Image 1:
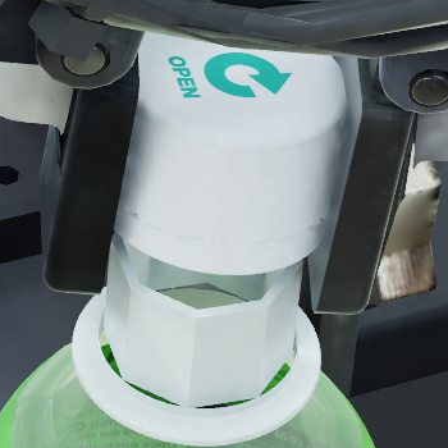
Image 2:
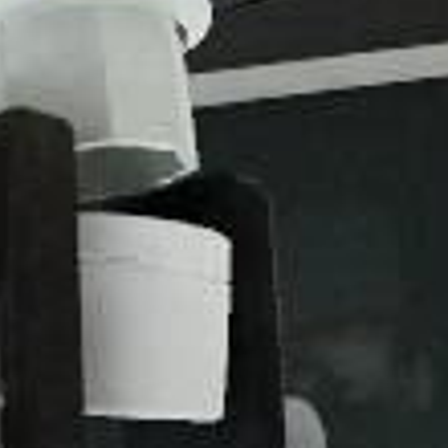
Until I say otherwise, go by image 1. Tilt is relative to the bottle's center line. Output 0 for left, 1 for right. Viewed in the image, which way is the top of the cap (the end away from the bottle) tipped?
1

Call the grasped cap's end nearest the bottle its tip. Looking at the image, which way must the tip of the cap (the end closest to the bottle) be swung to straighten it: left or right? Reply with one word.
right

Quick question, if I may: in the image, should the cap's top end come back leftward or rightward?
It should come back 3° leftward.

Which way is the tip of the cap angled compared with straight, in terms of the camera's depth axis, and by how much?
Toward the camera, 8°
